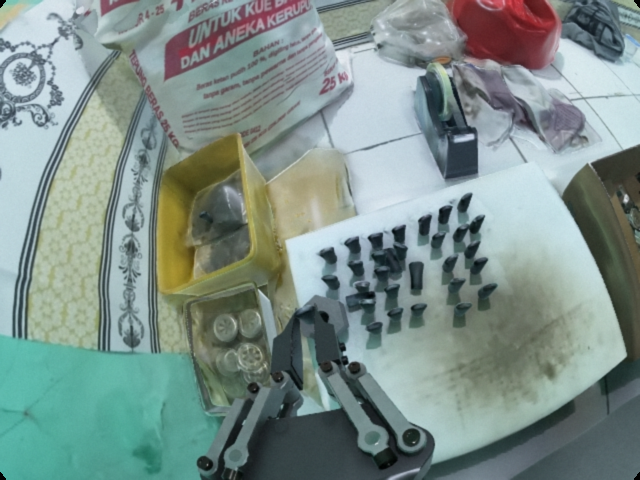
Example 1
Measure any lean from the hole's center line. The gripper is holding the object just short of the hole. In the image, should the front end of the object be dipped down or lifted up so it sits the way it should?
up

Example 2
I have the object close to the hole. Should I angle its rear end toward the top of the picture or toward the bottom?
Bottom

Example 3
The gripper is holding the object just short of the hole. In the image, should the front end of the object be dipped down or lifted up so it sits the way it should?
up

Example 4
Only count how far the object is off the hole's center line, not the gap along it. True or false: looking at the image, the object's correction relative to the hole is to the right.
True

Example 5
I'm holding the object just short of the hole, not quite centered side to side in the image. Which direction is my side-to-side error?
Leftward.

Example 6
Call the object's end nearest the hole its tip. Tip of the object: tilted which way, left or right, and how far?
4.7° to the left

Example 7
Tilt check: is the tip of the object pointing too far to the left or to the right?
left
